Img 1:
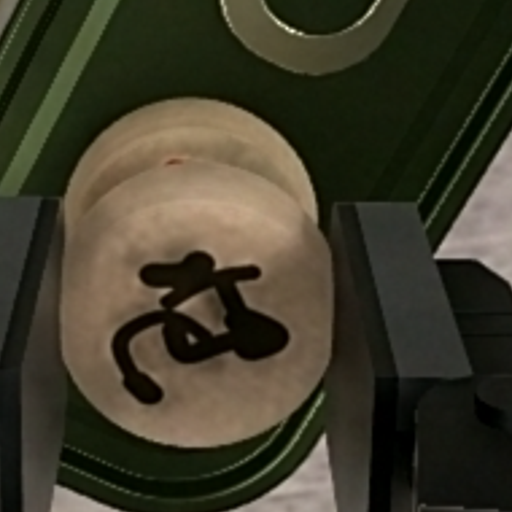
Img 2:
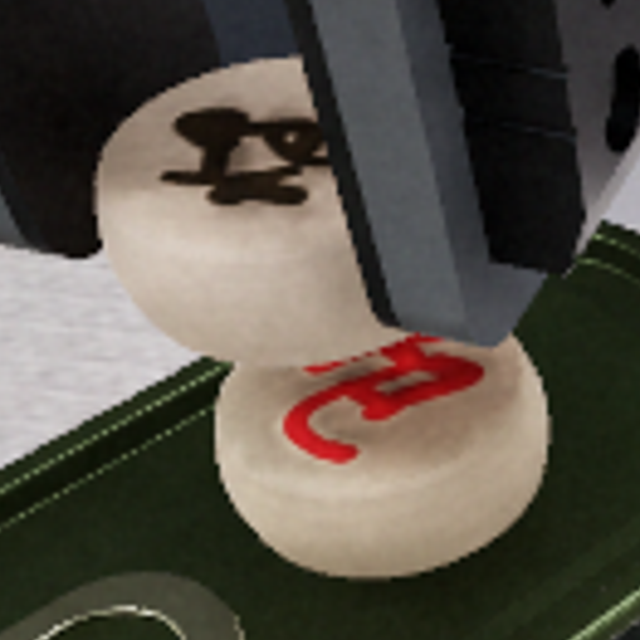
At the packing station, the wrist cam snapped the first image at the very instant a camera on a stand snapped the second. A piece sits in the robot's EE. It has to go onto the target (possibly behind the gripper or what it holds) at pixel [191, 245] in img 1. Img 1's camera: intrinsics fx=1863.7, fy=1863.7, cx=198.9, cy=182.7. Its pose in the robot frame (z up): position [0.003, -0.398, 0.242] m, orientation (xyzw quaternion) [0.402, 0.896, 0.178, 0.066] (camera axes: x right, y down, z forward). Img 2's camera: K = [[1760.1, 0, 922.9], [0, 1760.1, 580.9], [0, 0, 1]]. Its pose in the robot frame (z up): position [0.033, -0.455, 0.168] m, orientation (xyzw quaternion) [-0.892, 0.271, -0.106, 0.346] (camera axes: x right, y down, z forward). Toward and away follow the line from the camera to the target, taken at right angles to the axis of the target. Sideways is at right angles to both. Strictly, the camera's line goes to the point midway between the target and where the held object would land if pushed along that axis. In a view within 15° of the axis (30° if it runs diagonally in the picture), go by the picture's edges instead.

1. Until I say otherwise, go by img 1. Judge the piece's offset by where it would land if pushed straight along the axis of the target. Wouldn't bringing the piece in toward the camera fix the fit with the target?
No
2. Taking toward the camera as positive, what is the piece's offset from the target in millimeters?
2.1 mm
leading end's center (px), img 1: (196, 279)
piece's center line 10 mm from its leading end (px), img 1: (196, 331)
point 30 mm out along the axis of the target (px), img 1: (199, 395)
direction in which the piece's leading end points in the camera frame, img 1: [0.00, -0.39, 0.92]
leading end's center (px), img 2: (313, 267)
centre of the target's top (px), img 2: (370, 382)
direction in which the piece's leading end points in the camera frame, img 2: [-0.03, 0.68, 0.73]
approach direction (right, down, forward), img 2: [0.00, 0.68, 0.74]
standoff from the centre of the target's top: 0.0123 m
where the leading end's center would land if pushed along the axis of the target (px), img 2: (355, 399)
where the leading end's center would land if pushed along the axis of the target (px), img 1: (193, 225)
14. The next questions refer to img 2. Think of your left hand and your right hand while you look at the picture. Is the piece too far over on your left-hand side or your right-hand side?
It's too far over on the left-hand side.
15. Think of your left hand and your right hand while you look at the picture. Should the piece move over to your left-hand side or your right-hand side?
It should move over to the right-hand side.
